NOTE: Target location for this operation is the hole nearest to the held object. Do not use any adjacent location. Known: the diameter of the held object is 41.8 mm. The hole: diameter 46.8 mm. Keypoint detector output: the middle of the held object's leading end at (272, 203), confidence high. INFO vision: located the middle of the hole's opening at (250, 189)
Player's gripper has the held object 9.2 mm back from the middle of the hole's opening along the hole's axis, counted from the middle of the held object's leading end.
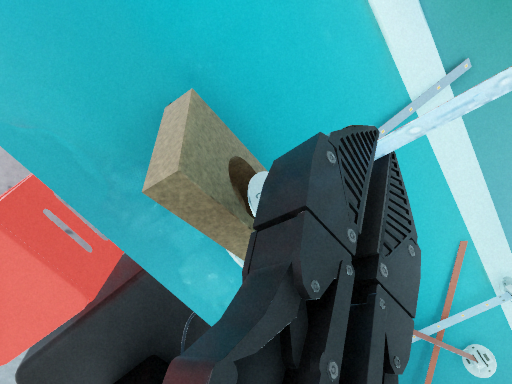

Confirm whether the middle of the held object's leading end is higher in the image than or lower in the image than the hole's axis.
Lower
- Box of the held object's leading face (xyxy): [247, 172, 294, 236]
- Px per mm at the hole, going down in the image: 1.6
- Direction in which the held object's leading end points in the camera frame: [-0.68, 0.37, 0.64]
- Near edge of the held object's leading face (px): (252, 214)
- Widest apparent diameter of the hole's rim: 74 px
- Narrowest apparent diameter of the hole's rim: 29 px
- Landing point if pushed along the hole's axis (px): (260, 209)
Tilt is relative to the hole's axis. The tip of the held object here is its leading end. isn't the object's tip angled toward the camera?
no
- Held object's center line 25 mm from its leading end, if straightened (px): (308, 186)
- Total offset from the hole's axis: 14.2 mm
